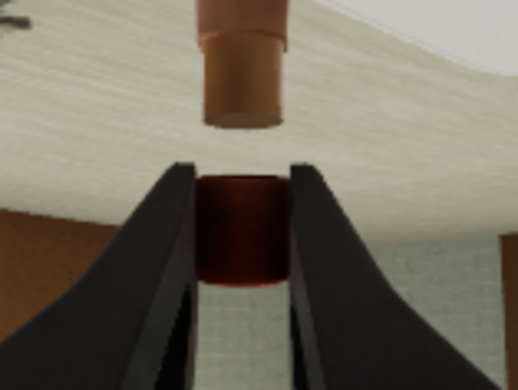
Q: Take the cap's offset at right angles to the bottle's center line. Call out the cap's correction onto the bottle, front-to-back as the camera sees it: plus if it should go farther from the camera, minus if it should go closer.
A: -9.8 mm
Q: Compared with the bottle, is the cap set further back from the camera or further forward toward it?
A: Further back
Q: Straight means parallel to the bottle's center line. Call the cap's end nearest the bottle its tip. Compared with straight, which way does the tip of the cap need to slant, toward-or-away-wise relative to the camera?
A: Away from the camera
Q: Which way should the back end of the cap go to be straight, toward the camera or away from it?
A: Toward the camera, by 12°.
